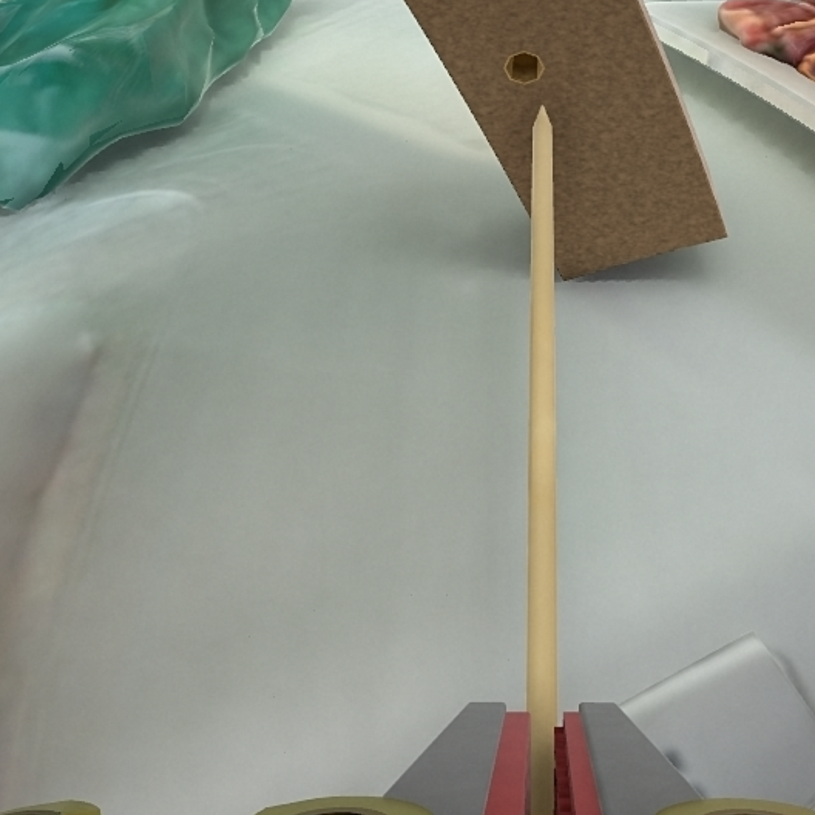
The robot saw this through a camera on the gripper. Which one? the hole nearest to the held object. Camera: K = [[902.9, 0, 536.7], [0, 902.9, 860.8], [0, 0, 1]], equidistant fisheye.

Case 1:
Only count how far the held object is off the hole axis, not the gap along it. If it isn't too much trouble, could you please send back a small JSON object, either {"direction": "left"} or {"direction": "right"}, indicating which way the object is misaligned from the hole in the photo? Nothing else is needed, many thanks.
{"direction": "right"}
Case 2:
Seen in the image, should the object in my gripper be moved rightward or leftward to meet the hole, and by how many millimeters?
Leftward, 4.8 mm
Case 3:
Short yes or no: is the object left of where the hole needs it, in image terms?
No
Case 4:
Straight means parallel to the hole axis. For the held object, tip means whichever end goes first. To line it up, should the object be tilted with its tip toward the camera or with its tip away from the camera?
Tilt it 4.2° with its tip away from the camera.
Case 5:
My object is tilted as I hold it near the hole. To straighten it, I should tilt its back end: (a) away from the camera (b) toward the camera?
b
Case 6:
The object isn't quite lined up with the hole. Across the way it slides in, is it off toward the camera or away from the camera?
away
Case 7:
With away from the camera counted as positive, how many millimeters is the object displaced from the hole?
8.8 mm
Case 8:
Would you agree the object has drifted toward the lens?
No
